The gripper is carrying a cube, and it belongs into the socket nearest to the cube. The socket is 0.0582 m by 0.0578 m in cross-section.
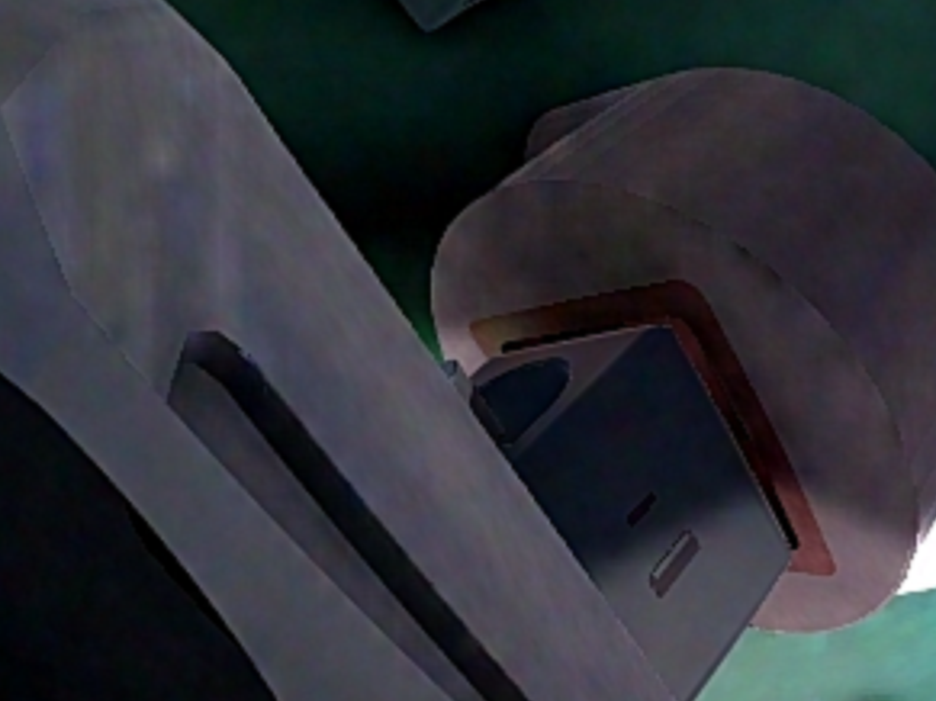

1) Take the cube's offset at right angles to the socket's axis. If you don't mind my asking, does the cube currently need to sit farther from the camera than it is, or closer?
farther

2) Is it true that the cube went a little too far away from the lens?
No

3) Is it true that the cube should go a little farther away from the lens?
Yes
